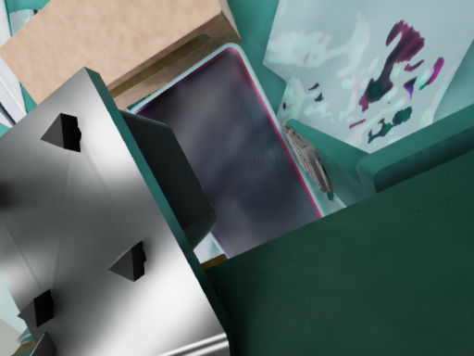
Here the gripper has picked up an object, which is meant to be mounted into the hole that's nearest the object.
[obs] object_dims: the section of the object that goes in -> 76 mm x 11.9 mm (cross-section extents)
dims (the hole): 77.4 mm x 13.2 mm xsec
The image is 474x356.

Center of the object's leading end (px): [177, 78]
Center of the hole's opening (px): [140, 77]
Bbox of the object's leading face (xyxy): [126, 38, 231, 111]
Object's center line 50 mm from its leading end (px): [224, 155]
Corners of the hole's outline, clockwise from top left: [82, 108], [195, 37], [204, 43], [99, 106]
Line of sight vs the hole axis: 76 degrees
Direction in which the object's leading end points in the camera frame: [-0.50, -0.83, -0.25]
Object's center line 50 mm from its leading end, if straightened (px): [217, 157]
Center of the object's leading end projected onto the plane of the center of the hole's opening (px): [170, 63]
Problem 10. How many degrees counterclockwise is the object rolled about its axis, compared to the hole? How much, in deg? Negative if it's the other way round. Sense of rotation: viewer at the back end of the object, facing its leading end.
-9
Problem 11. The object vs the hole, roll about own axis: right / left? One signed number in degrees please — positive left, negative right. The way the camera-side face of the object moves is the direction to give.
-9
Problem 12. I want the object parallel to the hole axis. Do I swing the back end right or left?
Left
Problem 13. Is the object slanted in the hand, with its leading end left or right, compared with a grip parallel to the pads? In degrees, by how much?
0 degrees
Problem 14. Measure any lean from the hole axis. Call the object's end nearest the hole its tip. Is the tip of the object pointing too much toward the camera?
No
